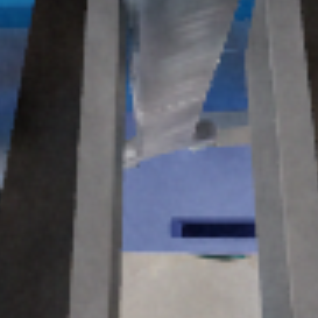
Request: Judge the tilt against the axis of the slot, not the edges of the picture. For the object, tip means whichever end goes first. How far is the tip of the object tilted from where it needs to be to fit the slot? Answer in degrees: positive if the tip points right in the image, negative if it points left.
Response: -8°
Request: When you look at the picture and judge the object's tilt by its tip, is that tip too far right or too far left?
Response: The tip is too far left.
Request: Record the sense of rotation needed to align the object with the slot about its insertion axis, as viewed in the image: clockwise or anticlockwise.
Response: clockwise
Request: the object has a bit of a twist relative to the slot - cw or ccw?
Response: ccw
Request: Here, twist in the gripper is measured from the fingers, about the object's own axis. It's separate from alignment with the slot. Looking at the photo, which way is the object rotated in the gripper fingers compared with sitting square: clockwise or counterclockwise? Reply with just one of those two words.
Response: counterclockwise
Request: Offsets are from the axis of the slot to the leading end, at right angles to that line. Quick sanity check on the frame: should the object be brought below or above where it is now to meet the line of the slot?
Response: Below
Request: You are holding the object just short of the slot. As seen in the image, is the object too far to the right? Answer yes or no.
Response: No
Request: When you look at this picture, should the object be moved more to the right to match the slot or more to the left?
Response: right
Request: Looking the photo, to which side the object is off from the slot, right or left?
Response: Left
